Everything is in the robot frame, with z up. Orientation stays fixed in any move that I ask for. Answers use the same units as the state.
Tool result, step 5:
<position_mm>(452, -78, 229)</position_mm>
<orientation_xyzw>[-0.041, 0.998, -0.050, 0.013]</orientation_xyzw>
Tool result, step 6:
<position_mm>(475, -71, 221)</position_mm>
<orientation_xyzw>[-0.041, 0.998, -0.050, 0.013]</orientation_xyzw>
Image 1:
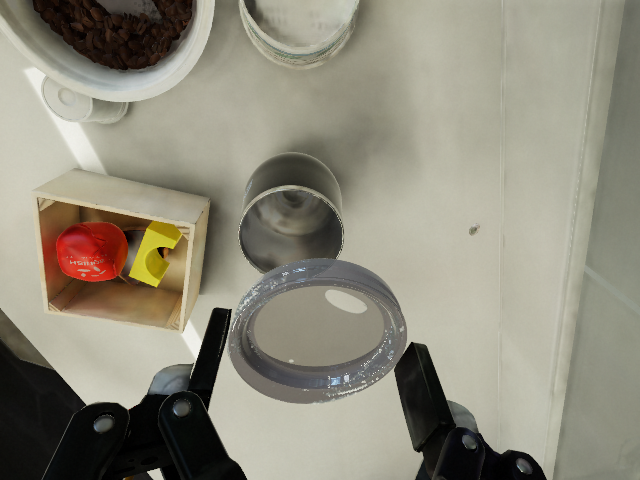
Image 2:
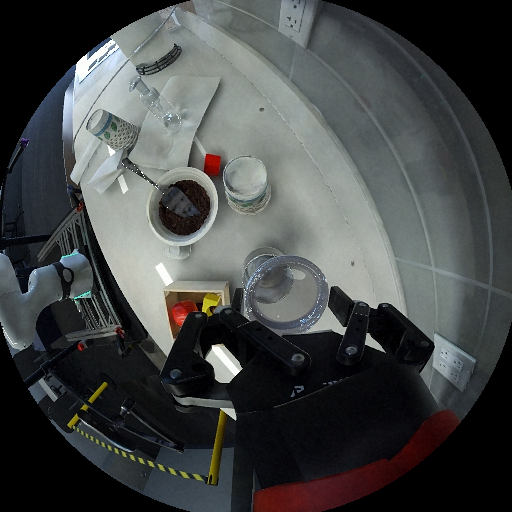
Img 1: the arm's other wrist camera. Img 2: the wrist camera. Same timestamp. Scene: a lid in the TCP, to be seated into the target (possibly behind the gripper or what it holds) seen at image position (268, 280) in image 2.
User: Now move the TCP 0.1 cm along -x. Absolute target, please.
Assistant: (474, -71, 221)

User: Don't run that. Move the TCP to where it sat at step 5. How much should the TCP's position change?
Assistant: (-23, -7, 8)
